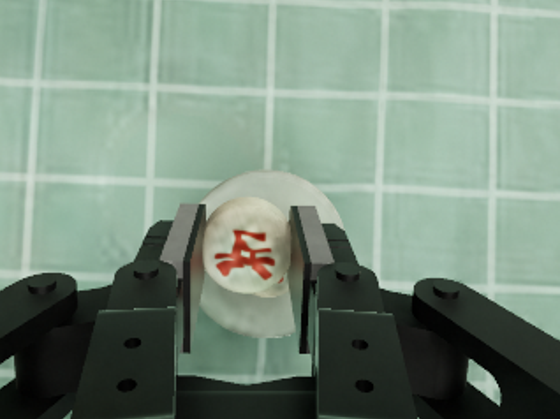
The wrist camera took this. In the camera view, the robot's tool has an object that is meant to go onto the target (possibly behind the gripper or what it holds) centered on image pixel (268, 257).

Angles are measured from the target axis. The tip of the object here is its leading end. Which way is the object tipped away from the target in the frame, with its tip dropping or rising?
rising
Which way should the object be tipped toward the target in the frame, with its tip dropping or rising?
dropping
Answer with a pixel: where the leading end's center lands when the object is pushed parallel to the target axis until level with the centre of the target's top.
[247, 230]
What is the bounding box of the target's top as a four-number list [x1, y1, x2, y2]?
[228, 218, 307, 297]
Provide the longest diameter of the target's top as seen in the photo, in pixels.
80
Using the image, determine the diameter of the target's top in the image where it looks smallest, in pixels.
78
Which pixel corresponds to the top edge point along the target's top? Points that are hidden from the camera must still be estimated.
[268, 217]
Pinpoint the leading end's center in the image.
[247, 237]
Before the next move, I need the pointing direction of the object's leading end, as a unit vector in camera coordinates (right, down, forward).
[-0.04, -0.20, 0.98]
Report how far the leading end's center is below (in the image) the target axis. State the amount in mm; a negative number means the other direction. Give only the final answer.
-8.5
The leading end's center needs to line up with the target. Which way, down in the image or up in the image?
down
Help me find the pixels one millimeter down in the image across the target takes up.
3.2
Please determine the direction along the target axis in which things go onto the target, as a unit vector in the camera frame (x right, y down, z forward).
[-0.04, 0.06, 1.00]
